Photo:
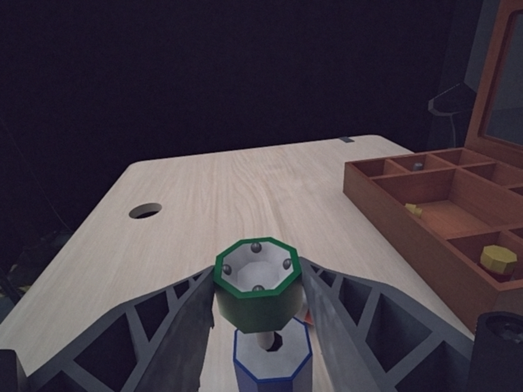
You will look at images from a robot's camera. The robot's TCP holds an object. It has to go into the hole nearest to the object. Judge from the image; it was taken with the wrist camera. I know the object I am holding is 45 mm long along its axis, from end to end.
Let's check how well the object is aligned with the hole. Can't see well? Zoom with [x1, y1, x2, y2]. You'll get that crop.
[180, 240, 320, 380]
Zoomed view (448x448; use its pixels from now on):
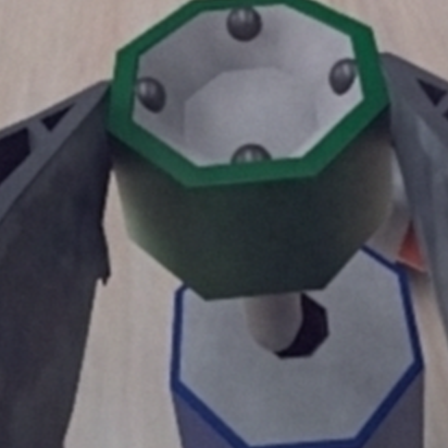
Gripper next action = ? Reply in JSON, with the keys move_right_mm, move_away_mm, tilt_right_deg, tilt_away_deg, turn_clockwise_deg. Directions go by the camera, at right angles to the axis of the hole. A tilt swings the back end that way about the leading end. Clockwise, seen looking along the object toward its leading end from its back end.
{"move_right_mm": 2.8, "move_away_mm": 8.0, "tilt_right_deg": 0, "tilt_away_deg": 1, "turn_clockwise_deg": 0}
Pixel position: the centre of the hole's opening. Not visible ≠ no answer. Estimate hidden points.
(293, 324)
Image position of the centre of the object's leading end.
(274, 332)
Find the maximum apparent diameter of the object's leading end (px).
49
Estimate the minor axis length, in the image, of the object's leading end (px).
45
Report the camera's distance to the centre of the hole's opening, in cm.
14.8 cm
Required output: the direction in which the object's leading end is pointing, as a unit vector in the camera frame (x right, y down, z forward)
[0.08, 0.88, 0.47]
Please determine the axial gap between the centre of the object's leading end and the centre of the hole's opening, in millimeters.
10.3
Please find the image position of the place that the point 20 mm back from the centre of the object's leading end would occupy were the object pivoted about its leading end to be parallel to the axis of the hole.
(263, 228)
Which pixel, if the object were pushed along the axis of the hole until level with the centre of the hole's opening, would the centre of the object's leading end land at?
(279, 380)
